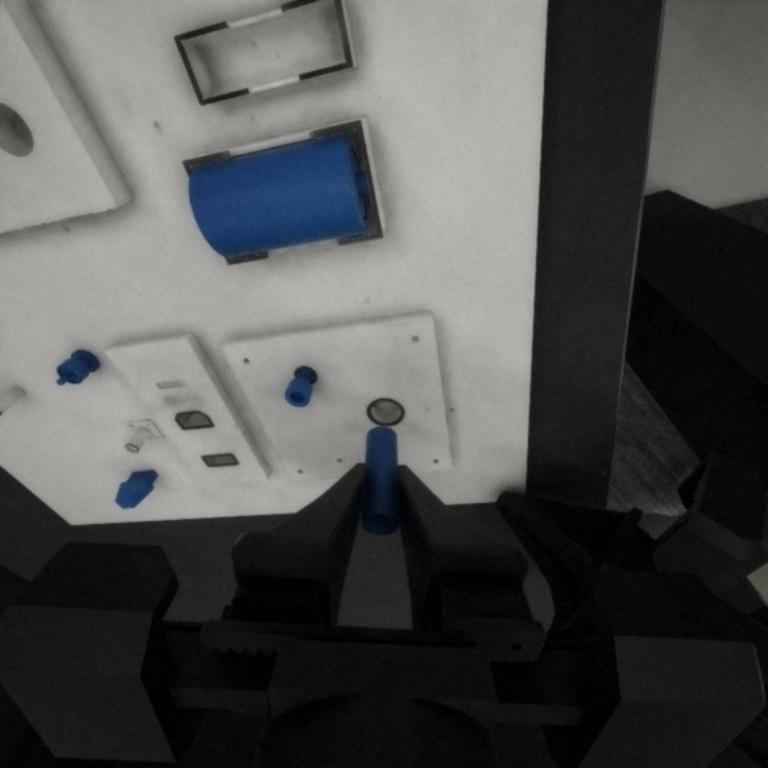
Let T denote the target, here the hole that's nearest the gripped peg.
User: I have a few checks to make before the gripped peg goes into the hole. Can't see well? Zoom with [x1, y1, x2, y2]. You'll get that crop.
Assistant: [300, 340, 490, 530]
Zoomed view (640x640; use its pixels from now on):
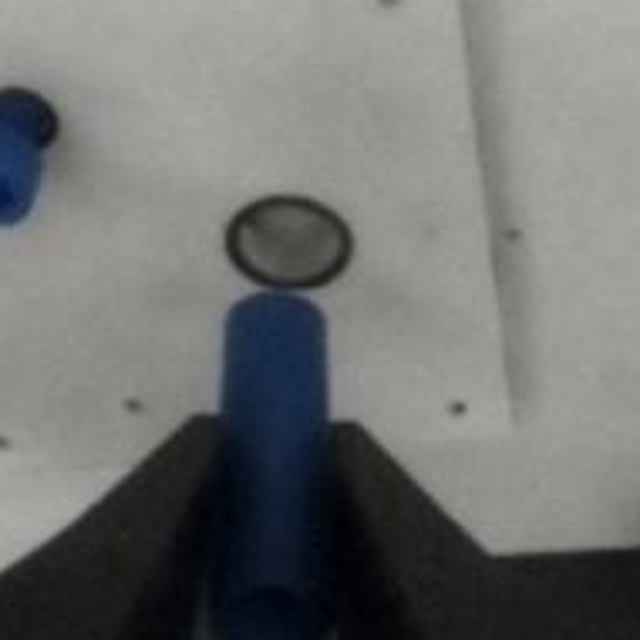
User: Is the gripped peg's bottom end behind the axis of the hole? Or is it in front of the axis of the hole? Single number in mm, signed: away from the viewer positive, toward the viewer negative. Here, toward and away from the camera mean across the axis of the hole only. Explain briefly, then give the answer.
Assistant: Leading end at [275, 325], hole at [288, 244]
Gap along the axis ≈ 22.1 mm
Pushed straight in, it lands at [285, 230]
Its miss has a component of 13.9 px toward the viewer
Scale that way ≈ 4.41 px/mm
Offset = 13.9 / 4.41 = 3.2 mm
Answer: -3.2
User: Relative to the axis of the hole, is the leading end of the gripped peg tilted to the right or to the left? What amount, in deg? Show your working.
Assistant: Leading end at [275, 325]
50 mm back along its center line: [267, 619]
If it were straight, that would be at [246, 615]
The difference has a component of 21.8 px to the right
At about 8.03 px/mm, that's 21.8 / 8.03 = 2.7 mm
Its rear end leans asin(2.7 / 50) = 3° that way, so its leading end points to the left
Answer: Left, 3°
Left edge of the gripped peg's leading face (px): [223, 322]
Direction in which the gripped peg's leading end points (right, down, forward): [0.02, -0.63, 0.78]
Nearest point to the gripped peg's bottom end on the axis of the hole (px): [279, 339]
